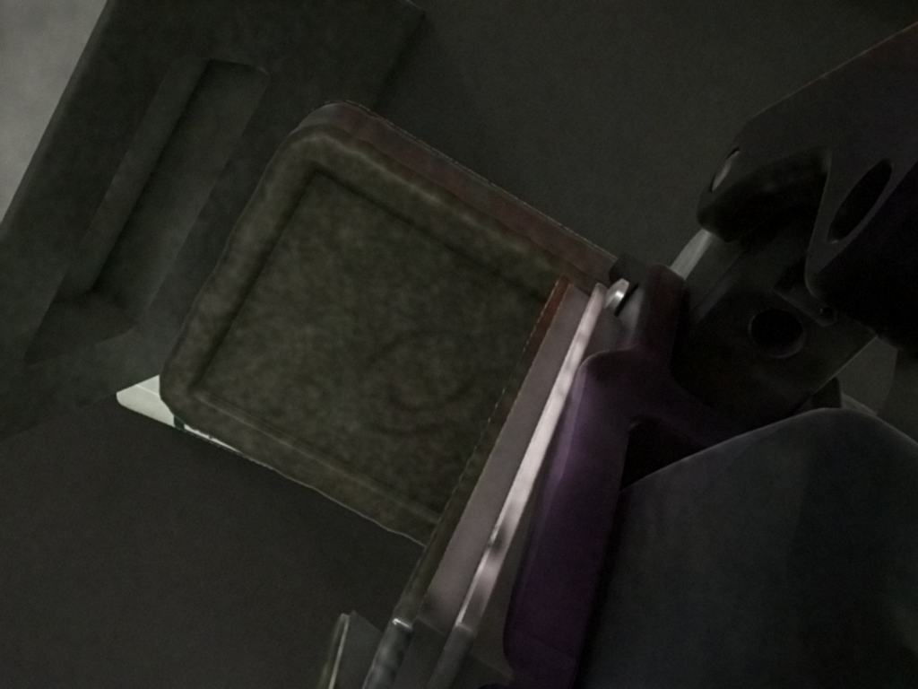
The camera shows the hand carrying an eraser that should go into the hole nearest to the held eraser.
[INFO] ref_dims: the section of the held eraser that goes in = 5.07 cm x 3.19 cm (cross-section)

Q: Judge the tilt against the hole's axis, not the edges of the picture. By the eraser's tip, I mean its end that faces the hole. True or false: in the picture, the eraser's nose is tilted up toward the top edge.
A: False
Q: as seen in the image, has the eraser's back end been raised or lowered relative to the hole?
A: it's been raised.
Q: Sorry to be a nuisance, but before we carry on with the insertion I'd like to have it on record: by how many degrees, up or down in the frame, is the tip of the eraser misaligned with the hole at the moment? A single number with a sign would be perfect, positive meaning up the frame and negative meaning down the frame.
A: -5°
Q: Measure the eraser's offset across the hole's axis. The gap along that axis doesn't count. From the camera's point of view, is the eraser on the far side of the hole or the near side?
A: The near side
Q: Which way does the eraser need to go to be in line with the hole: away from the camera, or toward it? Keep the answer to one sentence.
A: It needs to go away from the camera.
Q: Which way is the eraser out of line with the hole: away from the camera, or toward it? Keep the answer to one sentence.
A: It is out of line toward the camera.
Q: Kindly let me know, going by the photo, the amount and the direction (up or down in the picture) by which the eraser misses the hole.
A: Up, 3.7 mm
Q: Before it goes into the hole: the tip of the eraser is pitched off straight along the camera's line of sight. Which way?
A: Toward the lens
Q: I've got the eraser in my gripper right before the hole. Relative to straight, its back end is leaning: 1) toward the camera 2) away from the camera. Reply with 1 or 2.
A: 2
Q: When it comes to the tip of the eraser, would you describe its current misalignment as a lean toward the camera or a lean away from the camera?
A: Toward
